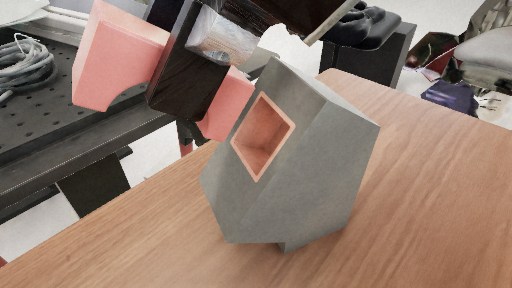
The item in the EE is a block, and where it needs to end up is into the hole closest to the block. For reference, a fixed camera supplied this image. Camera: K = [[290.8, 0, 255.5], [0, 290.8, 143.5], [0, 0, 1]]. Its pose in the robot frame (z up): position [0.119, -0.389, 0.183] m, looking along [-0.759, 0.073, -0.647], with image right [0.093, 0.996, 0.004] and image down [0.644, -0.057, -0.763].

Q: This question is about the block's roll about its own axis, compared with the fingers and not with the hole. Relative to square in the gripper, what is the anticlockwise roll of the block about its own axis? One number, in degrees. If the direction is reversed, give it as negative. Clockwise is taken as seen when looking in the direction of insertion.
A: 0
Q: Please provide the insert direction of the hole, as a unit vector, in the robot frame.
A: [-0.29, 0.77, -0.56]
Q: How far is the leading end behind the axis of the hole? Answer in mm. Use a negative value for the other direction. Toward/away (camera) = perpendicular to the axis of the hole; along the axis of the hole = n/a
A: -1
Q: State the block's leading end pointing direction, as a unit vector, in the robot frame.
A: [-0.28, 0.78, -0.56]
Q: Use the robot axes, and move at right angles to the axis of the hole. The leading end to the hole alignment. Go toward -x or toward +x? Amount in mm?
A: 5 mm +x
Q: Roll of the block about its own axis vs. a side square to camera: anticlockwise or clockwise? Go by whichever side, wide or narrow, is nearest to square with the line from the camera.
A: clockwise
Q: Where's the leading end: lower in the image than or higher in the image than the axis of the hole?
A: higher
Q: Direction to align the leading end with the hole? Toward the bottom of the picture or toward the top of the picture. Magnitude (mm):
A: 11 mm down
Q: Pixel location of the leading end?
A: (227, 100)
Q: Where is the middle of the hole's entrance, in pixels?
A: (258, 134)
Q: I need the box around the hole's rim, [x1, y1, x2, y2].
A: [233, 95, 290, 177]
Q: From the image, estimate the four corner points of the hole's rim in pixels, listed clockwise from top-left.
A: (261, 95), (290, 127), (256, 177), (233, 141)
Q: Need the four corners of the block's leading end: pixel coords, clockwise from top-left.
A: (230, 61), (257, 87), (224, 143), (203, 111)
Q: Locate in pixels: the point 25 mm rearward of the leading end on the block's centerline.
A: (178, 83)
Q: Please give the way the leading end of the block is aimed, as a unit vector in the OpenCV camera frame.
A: [0.75, 0.20, 0.64]
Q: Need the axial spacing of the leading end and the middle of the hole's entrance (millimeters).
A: 25
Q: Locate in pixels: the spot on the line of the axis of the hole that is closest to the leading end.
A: (219, 122)
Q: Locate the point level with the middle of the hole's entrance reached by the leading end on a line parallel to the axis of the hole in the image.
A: (266, 115)
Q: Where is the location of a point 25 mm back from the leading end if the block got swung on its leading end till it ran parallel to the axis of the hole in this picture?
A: (178, 82)
